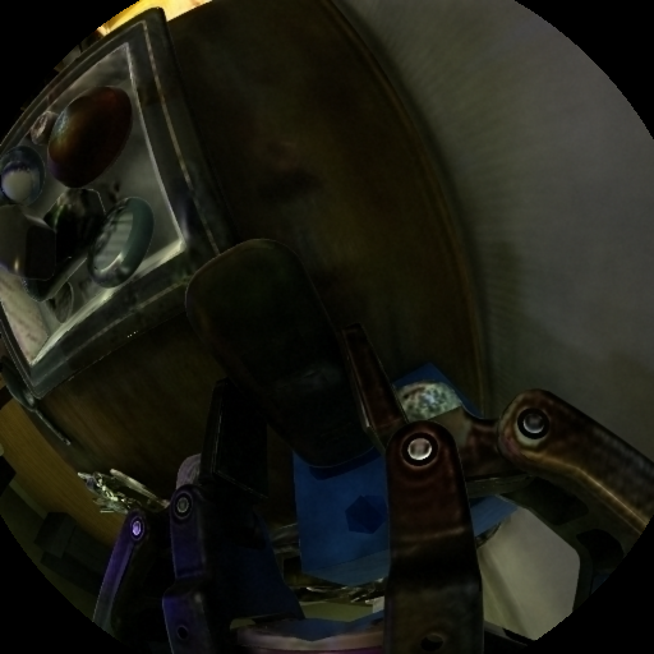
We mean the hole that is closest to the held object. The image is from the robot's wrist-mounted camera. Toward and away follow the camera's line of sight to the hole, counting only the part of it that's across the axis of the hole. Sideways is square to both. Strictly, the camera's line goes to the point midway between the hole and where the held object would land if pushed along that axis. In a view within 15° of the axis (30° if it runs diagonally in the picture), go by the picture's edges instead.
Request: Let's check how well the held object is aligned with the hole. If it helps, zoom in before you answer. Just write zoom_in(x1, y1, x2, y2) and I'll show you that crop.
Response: zoom_in(130, 190, 440, 500)
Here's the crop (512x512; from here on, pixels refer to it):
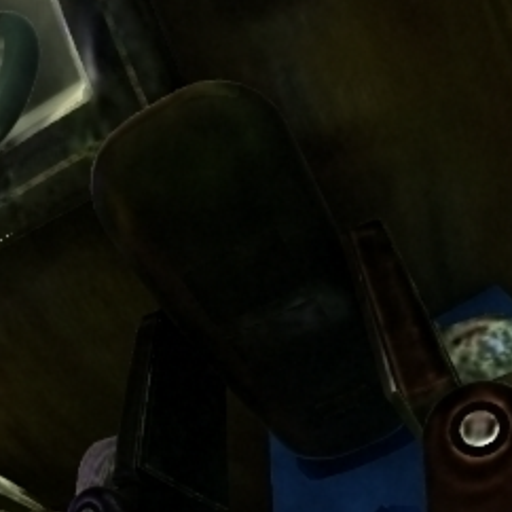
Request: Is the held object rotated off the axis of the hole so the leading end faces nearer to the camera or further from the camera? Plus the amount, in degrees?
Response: Further, 6 deg
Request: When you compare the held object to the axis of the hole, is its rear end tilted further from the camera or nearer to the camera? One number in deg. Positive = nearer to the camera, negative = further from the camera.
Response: +6
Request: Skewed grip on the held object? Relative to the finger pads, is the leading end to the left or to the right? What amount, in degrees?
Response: 0 deg
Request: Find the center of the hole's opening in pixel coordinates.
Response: (362, 437)
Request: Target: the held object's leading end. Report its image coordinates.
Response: (361, 435)
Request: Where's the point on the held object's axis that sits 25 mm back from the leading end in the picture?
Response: (324, 383)
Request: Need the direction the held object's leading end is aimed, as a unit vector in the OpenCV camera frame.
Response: [0.40, 0.79, 0.46]
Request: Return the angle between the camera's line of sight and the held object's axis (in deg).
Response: 36 deg
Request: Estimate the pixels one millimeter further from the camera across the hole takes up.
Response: 2.7
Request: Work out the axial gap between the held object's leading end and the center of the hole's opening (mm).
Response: 0.9 mm
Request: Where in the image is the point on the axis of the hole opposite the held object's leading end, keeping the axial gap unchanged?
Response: (361, 435)
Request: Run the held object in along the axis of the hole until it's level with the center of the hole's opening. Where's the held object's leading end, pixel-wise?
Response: (362, 437)
